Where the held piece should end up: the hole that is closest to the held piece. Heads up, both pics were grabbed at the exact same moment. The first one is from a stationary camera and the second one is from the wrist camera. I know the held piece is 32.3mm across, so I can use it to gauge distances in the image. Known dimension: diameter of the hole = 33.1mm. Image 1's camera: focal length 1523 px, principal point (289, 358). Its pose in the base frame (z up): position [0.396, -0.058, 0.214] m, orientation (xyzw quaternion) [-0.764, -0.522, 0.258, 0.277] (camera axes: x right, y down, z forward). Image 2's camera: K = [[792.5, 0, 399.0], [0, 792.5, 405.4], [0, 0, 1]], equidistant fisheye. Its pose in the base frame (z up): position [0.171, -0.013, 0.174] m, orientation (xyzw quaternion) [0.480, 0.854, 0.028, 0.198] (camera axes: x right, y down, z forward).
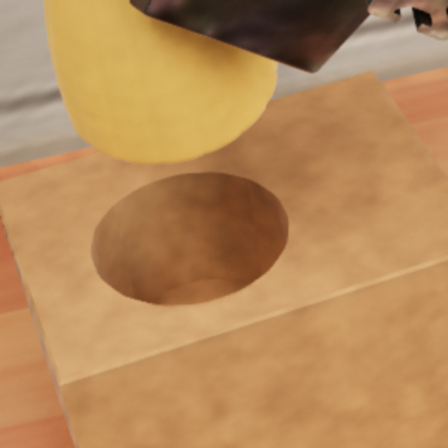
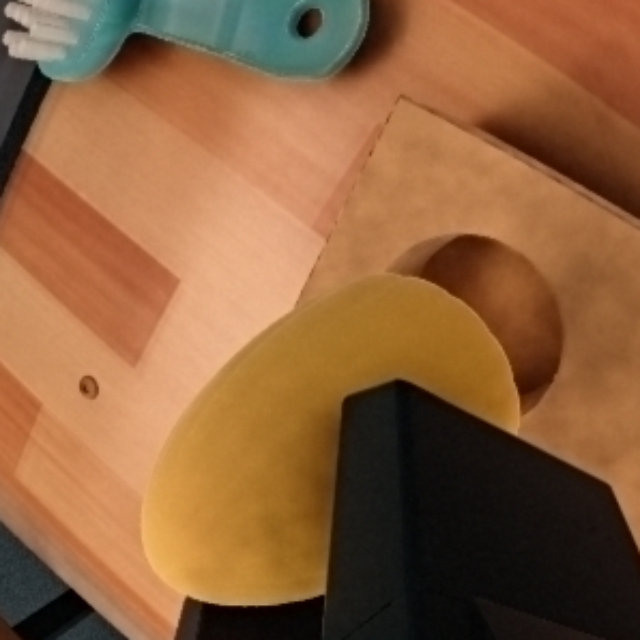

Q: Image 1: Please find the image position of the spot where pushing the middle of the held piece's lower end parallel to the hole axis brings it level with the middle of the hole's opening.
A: (203, 243)
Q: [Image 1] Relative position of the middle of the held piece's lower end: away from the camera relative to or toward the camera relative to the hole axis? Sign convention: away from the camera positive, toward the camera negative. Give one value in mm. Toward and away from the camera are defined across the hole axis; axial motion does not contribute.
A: -3
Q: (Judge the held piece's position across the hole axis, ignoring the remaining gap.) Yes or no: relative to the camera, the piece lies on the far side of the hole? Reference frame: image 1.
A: No
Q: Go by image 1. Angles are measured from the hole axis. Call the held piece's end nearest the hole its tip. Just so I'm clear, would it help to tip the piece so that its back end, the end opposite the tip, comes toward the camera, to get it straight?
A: No
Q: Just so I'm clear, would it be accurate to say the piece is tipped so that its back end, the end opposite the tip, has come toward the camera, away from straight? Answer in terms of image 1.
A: Yes
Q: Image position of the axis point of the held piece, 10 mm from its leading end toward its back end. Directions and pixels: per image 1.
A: (157, 35)
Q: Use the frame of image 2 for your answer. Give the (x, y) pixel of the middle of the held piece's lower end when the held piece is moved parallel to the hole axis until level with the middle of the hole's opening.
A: (461, 354)
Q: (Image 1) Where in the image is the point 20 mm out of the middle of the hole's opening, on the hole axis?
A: (170, 140)
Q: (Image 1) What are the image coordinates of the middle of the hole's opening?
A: (189, 235)
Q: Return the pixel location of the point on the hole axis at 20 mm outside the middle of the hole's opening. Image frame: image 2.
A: (427, 357)
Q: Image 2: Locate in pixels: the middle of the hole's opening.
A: (461, 335)
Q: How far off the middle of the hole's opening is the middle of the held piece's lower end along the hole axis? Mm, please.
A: 32 mm
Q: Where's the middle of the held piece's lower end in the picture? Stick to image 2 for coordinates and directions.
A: (399, 400)
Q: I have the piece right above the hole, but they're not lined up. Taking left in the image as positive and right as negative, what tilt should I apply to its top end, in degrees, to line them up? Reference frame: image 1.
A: -4°
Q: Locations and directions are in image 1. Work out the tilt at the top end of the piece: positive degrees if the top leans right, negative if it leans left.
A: -4°
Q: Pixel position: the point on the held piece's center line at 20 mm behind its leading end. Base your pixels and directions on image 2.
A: (310, 459)
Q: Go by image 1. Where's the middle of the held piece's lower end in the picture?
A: (171, 82)
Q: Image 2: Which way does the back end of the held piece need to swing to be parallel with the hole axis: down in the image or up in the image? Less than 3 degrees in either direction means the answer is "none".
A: up
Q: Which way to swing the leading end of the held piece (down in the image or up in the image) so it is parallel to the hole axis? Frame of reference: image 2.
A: down
